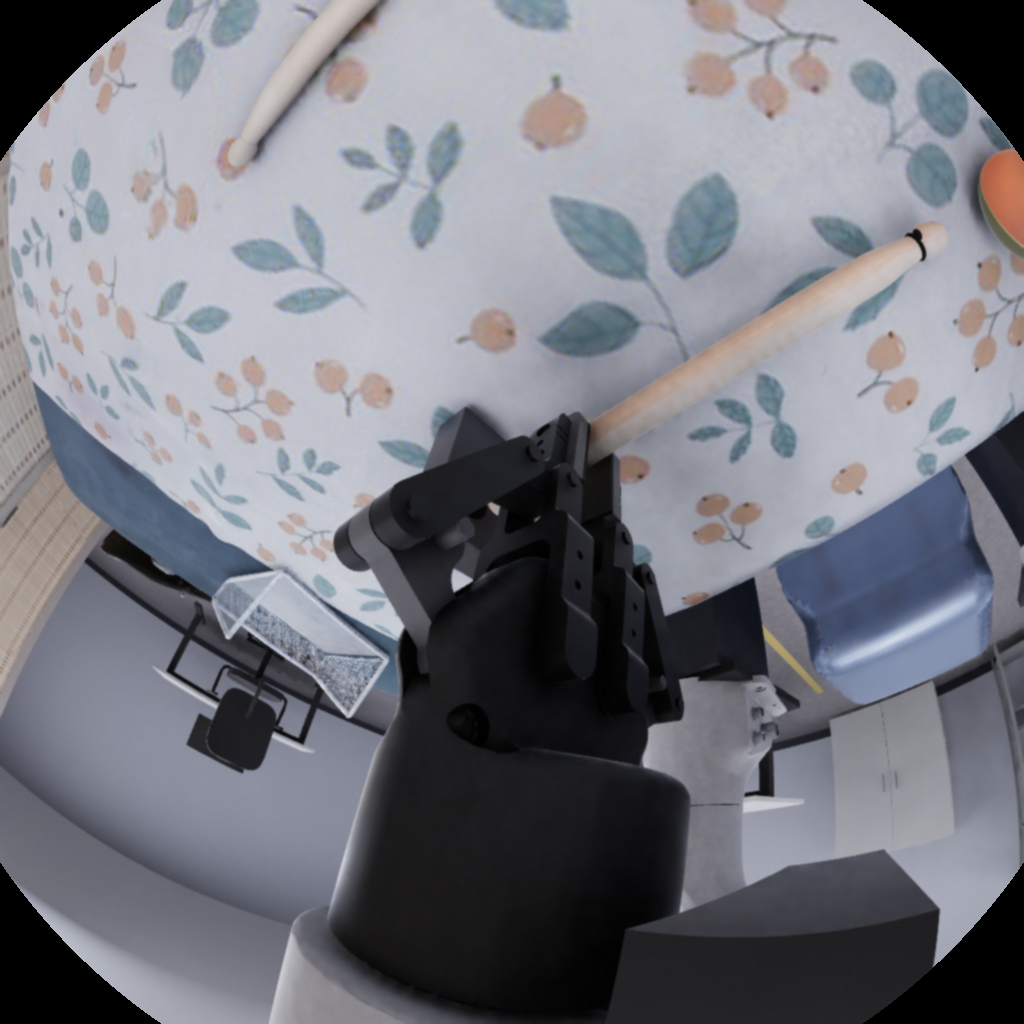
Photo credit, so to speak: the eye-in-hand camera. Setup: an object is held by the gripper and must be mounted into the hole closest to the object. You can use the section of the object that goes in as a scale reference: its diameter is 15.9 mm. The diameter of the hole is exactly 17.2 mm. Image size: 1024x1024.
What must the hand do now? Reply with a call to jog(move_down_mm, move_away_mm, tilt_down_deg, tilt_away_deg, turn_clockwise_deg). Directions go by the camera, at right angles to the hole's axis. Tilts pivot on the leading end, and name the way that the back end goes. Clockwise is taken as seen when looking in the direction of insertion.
jog(-5.6, -4.4, 4, -6, 0)
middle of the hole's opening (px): (473, 502)
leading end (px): (493, 505)
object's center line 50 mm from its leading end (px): (583, 448)
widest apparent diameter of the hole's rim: 38 px
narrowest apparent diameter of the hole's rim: 24 px
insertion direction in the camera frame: [-0.73, 0.36, 0.59]
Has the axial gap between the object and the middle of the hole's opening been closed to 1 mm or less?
no
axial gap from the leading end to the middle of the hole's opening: 5.9 mm
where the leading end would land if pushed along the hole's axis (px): (484, 509)
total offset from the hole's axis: 7.2 mm
